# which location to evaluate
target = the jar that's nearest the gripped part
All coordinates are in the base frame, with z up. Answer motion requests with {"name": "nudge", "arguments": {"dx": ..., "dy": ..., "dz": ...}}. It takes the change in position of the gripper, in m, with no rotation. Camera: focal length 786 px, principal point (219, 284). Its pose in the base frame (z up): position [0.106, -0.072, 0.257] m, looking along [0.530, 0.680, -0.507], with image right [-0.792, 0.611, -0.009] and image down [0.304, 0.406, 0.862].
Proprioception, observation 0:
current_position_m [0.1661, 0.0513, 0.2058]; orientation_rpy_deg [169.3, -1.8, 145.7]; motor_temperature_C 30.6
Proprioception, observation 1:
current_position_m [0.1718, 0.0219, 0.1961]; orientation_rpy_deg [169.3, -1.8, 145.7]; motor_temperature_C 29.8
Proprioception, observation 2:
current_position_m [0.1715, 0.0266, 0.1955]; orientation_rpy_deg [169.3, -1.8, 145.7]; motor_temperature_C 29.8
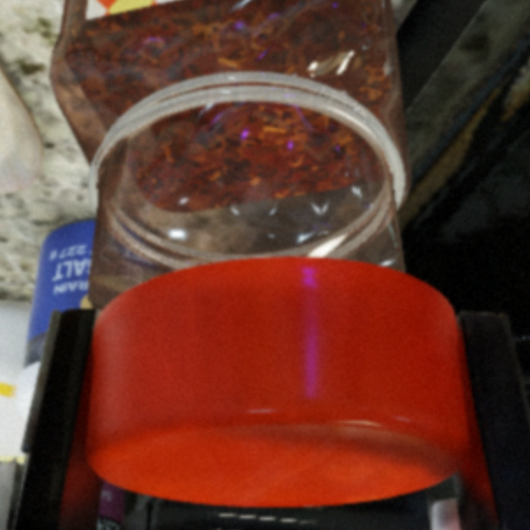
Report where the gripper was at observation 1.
[0.1718, 0.0219, 0.1961]
